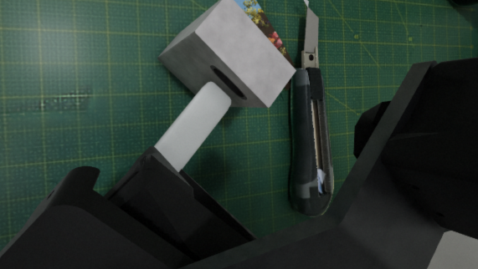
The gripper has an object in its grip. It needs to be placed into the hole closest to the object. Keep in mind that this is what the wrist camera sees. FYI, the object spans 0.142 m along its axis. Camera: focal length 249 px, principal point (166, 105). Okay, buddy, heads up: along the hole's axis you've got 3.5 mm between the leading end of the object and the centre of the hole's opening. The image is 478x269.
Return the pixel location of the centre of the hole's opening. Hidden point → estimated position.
(228, 83)
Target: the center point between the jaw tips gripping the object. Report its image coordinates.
(161, 165)
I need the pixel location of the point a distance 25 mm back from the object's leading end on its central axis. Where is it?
(198, 119)
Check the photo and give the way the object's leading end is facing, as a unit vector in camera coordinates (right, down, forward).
[0.63, -0.77, 0.12]
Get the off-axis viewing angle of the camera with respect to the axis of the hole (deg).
66
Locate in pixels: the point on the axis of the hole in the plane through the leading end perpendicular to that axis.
(225, 87)
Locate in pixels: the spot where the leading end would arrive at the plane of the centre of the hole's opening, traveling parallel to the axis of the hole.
(225, 86)
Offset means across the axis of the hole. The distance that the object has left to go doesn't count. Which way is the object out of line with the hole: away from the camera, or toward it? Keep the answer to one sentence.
It is out of line away from the camera.
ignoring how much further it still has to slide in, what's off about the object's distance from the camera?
it's too far
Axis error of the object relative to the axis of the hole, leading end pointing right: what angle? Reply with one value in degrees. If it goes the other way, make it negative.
0
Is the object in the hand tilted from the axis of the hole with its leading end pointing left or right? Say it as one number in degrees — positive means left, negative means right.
0
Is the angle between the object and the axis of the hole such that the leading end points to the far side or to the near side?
Near side
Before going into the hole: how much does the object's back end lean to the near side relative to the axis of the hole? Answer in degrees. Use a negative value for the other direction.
-4
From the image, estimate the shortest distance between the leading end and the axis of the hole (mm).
7.6
